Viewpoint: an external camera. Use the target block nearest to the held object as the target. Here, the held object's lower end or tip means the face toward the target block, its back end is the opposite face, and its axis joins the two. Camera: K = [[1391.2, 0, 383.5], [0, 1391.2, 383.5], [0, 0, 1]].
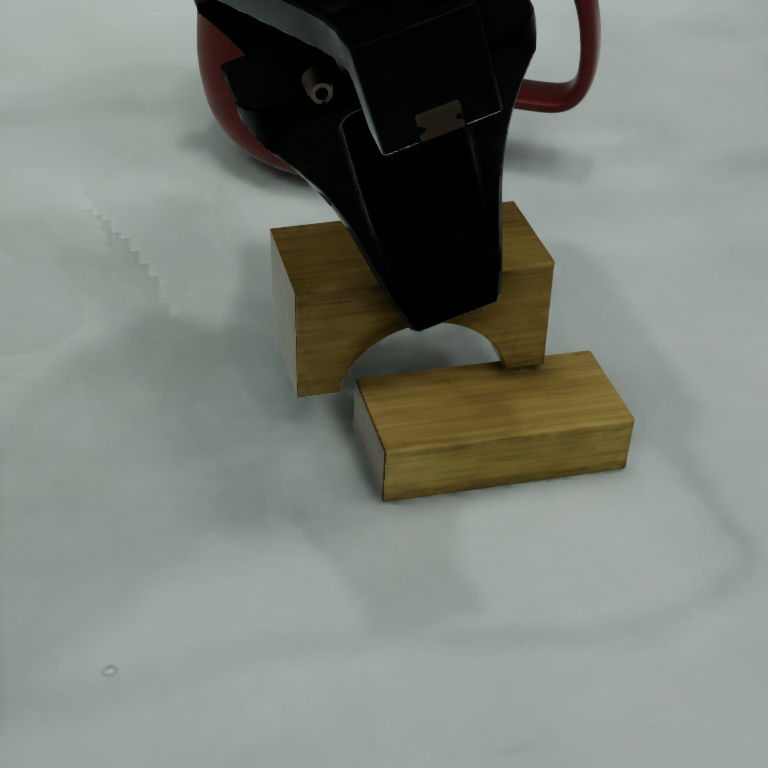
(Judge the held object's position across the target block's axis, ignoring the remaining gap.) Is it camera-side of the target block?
No.
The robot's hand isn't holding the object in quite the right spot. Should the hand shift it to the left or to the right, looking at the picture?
It should shift it to the right.
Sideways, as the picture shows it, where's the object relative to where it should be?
Too far left
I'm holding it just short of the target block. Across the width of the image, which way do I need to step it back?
To the right.
